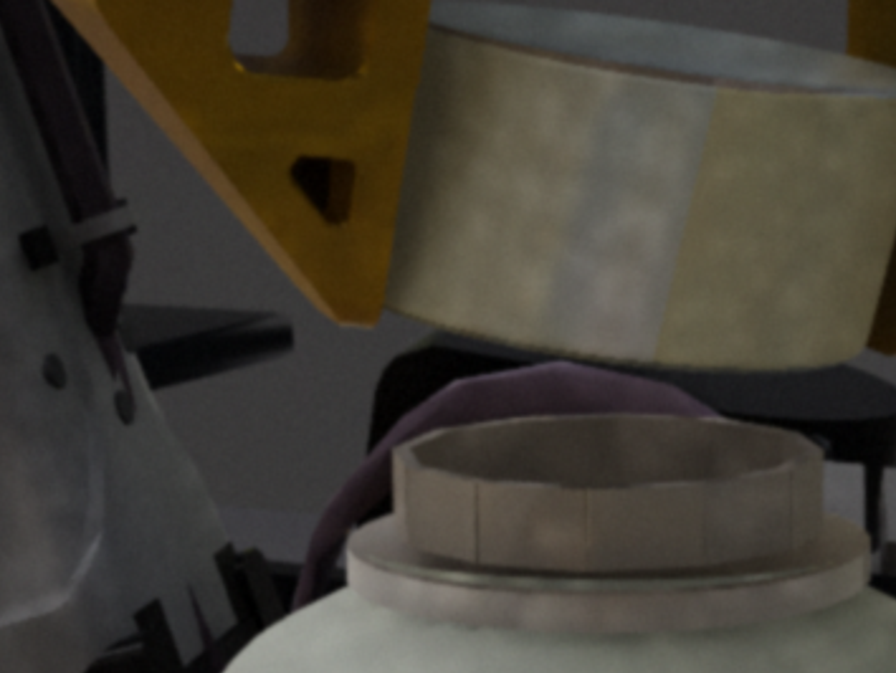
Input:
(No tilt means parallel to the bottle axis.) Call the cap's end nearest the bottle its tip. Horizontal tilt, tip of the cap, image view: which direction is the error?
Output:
Left
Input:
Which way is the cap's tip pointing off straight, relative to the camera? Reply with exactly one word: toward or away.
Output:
away
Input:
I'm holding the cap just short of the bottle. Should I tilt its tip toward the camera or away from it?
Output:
Toward the camera.
